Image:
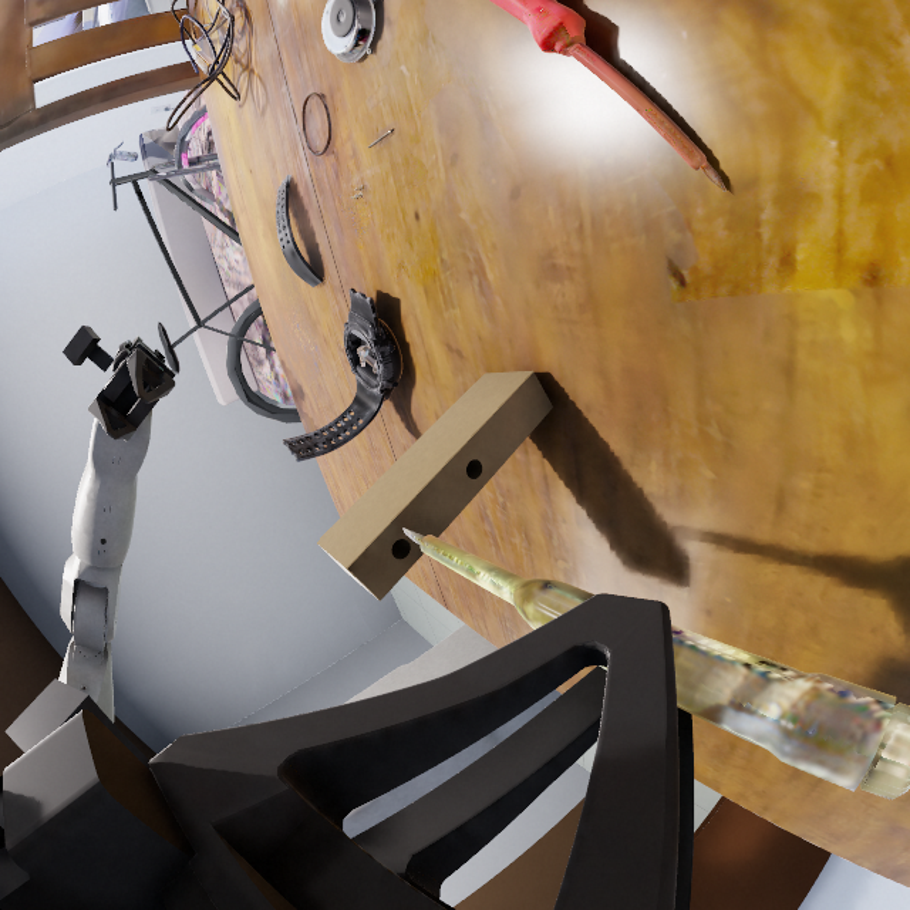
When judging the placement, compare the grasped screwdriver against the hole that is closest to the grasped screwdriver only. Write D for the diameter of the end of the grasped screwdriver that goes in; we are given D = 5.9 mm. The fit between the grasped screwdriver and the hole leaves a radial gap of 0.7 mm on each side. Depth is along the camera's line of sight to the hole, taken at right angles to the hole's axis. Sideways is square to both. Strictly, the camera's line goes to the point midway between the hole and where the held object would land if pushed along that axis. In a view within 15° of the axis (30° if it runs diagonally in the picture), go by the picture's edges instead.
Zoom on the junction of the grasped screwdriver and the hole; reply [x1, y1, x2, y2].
[330, 440, 480, 590]
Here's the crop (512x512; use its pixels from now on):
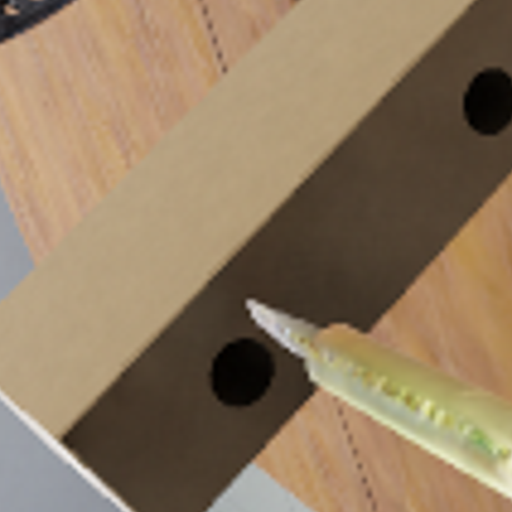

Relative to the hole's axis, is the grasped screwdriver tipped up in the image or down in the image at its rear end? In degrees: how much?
Down, 1°

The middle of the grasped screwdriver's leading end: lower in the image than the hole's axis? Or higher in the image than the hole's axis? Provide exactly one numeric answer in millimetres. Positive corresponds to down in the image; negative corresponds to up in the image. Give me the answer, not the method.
-6

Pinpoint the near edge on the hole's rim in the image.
[214, 358]

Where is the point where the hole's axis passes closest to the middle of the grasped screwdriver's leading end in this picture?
[257, 381]

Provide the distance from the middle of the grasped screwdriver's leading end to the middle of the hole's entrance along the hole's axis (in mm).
3 mm

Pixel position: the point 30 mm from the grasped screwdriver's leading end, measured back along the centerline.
[426, 404]

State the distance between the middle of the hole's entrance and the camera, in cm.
15.9 cm

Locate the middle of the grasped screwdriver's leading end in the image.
[254, 312]

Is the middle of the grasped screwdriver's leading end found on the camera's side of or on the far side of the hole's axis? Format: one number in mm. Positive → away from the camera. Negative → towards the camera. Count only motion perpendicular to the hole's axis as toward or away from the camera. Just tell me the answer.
-4

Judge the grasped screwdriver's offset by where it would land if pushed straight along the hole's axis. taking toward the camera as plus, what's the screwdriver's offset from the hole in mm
+4 mm

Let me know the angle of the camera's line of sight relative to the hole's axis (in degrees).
33°

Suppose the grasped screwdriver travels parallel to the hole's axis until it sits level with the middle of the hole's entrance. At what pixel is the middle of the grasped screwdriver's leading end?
[238, 304]

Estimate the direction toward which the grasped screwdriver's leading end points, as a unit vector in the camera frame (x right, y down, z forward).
[-0.55, -0.11, 0.83]

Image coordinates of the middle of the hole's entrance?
[242, 372]

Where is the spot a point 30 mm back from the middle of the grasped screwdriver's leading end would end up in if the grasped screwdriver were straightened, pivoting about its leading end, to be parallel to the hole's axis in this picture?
[430, 400]
